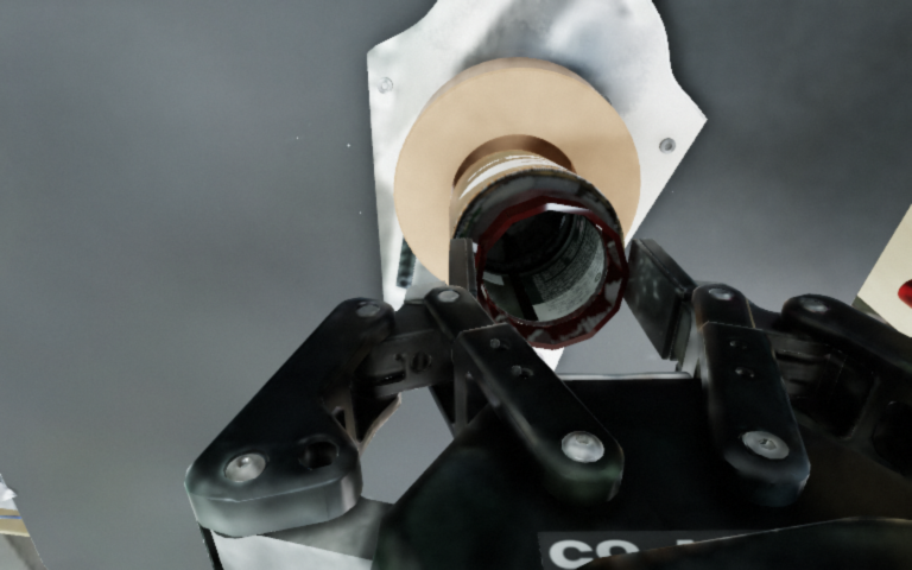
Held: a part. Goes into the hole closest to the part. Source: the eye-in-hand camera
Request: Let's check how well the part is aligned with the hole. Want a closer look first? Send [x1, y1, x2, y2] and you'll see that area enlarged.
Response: [280, 50, 680, 450]
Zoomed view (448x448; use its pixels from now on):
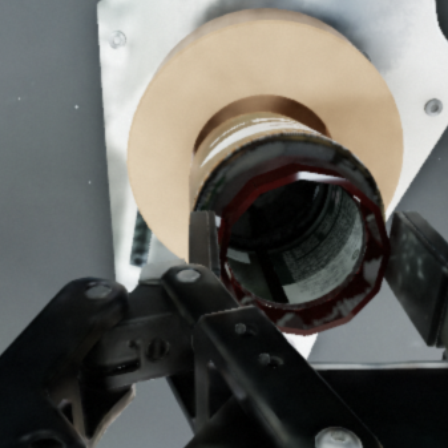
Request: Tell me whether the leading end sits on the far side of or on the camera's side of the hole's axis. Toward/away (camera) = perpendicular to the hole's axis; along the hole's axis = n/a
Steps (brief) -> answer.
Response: Leading end at [257, 181], hole at [262, 167]
Gap along the axis ≈ 6.2 mm
Pushed straight in, it lands at [256, 176]
Its miss has a component of 8.4 px away from the camera
Scale that way ≈ 2.0 px/mm
Offset = 8.4 / 2.0 = 4.2 mm
Answer: far side
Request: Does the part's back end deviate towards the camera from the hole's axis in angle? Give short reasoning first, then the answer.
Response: Leading end at [257, 181]
50 mm back along its center line: [272, 206]
If it were straight, that would be at [261, 230]
The difference has a component of 21.2 px towards the camera
At about 2.34 px/mm, that's 21.2 / 2.34 = 9.1 mm
Its back end leans asin(9.1 / 50) = 10° that way, so its leading end points away from the camera
Answer: yes
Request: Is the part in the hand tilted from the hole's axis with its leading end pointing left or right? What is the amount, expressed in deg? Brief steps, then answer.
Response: Leading end at [257, 181]
50 mm back along its center line: [272, 206]
If it were straight, that would be at [261, 230]
The difference has a component of 13.2 px right
At about 2.62 px/mm, that's 13.2 / 2.62 = 5.0 mm
Its back end leans asin(5.0 / 50) = 6° that way, so its leading end points left
Answer: left, 6 degrees
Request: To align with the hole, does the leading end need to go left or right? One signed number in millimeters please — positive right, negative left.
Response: 3.2
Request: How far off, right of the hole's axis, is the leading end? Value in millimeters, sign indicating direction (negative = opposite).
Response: -3.2
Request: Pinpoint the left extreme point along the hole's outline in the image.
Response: [191, 176]
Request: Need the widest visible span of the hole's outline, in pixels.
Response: 146 px
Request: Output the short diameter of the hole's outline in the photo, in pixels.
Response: 136 px
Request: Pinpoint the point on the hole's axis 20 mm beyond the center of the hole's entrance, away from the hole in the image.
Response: [264, 183]
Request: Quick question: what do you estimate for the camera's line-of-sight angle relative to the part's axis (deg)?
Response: 13 degrees
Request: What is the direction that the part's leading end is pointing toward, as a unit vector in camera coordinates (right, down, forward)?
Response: [-0.02, -0.32, 0.95]
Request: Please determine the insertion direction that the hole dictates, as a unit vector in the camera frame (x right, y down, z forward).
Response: [0.06, -0.50, 0.86]
